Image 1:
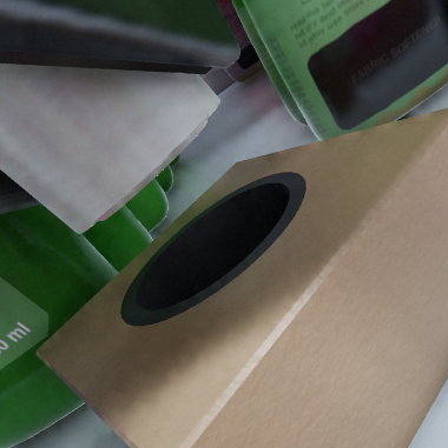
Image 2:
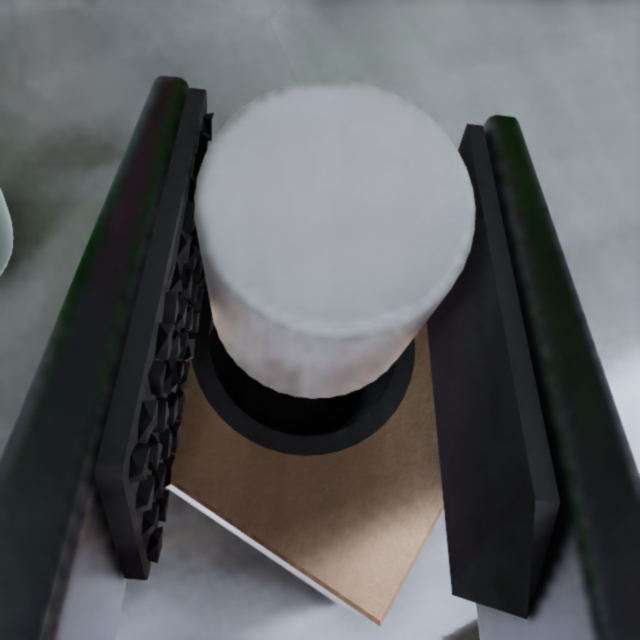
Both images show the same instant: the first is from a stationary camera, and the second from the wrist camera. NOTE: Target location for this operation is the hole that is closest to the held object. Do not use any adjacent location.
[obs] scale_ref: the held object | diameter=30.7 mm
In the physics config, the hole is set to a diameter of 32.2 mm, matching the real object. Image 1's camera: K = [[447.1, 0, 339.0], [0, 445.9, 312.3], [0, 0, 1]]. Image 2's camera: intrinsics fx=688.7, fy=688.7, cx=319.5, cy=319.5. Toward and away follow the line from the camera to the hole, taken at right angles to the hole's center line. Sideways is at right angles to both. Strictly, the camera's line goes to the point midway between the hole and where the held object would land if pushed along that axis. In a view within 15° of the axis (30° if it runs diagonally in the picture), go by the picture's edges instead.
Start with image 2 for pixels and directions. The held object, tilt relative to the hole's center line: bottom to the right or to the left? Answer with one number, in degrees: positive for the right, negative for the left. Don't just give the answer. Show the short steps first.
Bottom at [313, 299]
30 mm back along its center line: [334, 213]
If it were straight, that would be at [366, 217]
The difference has a component of 32.0 px to the left
At about 8.9 px/mm, that's 32.0 / 8.9 = 3.6 mm
Its back end leans asin(3.6 / 30) = 7° that way, so its bottom points to the right
So: 7

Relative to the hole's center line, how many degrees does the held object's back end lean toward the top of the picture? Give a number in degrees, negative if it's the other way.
0

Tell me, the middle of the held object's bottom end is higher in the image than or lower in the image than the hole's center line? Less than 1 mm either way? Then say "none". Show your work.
Bottom at [313, 299], hole at [305, 339]
Gap along the axis ≈ 13.7 mm
Pushed straight in, it lands at [298, 323]
Its miss has a component of 15.8 px toward the top of the picture
Scale that way ≈ 5.71 px/mm
Offset = 15.8 / 5.71 = 2.8 mm
So: Higher
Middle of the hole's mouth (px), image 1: [211, 241]
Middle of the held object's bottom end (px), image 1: [154, 170]
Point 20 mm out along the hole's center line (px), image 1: [122, 139]
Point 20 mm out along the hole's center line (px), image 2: [331, 304]
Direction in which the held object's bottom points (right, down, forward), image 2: [-0.08, 0.28, 0.96]
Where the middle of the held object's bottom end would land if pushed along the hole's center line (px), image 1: [210, 235]
